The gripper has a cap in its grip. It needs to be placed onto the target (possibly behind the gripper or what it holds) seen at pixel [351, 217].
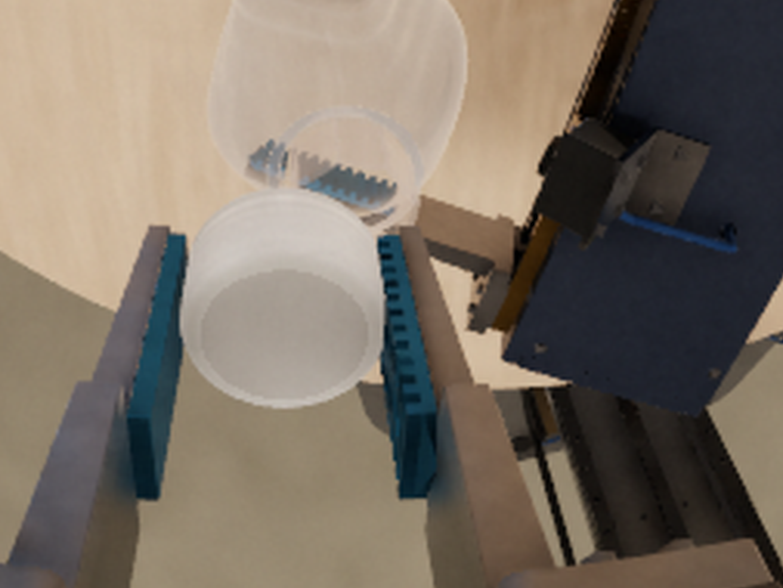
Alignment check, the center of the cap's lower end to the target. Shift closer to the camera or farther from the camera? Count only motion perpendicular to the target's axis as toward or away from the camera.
farther
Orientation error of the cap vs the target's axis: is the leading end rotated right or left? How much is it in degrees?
left, 1 deg
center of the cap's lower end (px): [284, 262]
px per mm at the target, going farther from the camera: 4.2
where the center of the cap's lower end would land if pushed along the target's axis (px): [284, 198]
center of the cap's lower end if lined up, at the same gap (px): [357, 282]
